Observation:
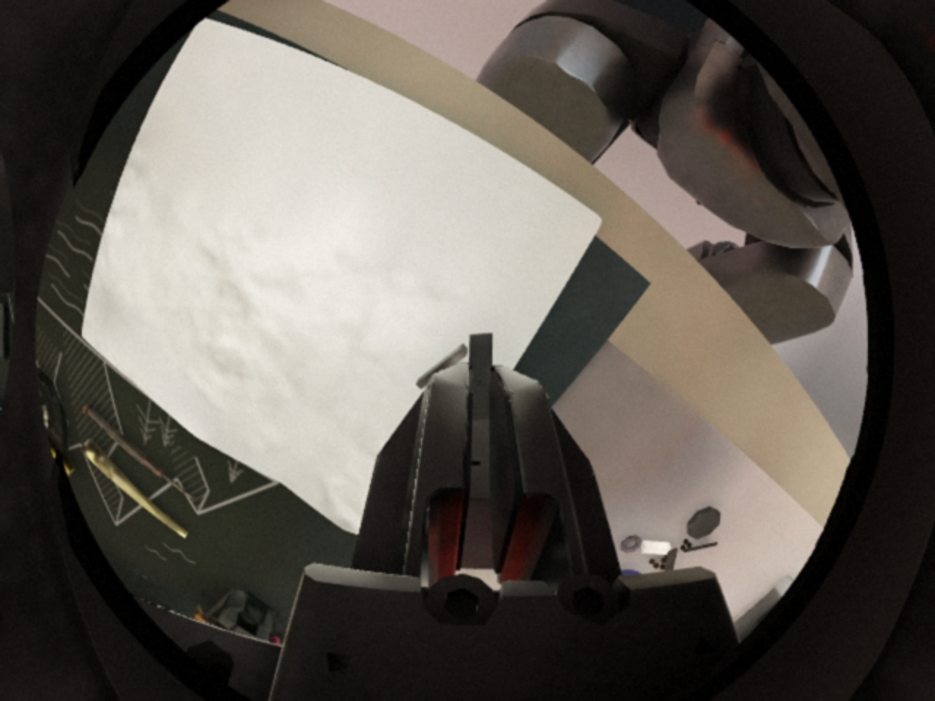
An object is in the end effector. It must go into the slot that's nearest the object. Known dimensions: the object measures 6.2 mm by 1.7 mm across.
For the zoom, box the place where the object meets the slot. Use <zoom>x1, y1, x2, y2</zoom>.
<zoom>300, 300, 570, 570</zoom>
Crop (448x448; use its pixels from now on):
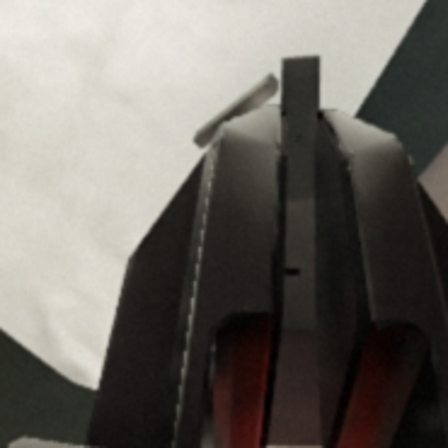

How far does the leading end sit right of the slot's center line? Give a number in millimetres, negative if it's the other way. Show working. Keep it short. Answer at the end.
Leading end at [298, 198], slot at [280, 271]
Gap along the axis ≈ 20.5 mm
Pushed straight in, it lands at [295, 300]
Its miss has a component of 15.0 px right
Scale that way ≈ 5.49 px/mm
Offset = 15.0 / 5.49 = 2.7 mm
So: +2.7

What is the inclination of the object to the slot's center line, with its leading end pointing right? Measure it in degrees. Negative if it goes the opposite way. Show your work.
Leading end at [298, 198]
20 mm back along its center line: [298, 78]
If it were straight, that would be at [302, 81]
The difference has a component of 3.4 px left
At about 6.51 px/mm, that's 3.4 / 6.51 = 0.5 mm
Its back end leans asin(0.5 / 20) = 1° that way, so its leading end points right
So: +1

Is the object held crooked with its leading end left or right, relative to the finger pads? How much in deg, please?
right, 4 deg

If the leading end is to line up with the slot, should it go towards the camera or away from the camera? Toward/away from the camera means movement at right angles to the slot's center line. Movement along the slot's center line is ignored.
away
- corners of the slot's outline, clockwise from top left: [262, 267], [299, 268], [299, 275], [261, 274]
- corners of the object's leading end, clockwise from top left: [279, 197], [316, 196], [318, 199], [280, 201]
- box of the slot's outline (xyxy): [261, 267, 299, 275]
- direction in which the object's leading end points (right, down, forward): [0.01, 0.98, 0.21]
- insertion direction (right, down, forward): [-0.02, 0.95, 0.30]
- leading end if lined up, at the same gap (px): [283, 174]
